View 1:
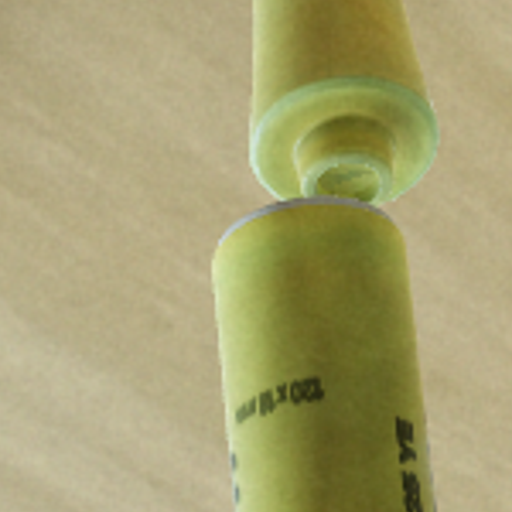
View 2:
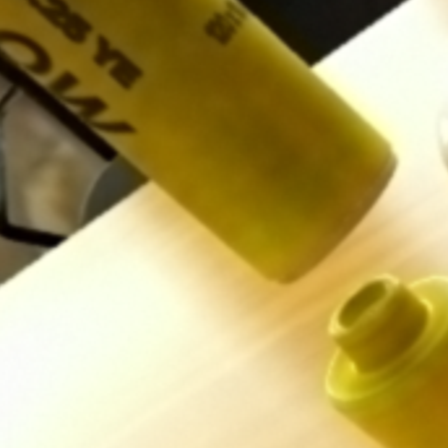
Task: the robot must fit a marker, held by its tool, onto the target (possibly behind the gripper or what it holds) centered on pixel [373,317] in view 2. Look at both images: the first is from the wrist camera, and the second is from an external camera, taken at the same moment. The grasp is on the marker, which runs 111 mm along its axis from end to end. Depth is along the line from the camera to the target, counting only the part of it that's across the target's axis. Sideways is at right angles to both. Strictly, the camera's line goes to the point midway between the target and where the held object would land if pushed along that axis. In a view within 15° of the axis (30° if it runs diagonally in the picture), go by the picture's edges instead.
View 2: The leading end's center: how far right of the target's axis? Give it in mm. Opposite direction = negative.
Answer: 4.0

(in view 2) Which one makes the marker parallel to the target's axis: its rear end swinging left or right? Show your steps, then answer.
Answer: Leading end at (339, 221)
20 mm back along its center line: (178, 76)
If it were straight, that would be at (197, 63)
The difference has a component of 22.7 px left
At about 10.86 px/mm, that's 22.7 / 10.86 = 2.1 mm
Its rear end leans asin(2.1 / 20) = 6° that way, so its leading end points right
Answer: Right

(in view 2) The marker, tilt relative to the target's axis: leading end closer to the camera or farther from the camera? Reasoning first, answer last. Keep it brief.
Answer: If it were straight, the marker would be seen about 70° from end-on
It's seen about 80° from end-on
Its rear end leans 80 - 70 = 10° farther from the camera, so its leading end points closer to the camera
Answer: Closer
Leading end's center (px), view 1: (307, 244)
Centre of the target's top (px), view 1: (347, 173)
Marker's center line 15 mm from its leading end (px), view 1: (321, 382)
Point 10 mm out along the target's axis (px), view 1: (356, 248)
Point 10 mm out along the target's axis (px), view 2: (308, 247)
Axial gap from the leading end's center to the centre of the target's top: 9.1 mm
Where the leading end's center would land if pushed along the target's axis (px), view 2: (396, 284)
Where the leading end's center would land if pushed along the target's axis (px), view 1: (300, 176)
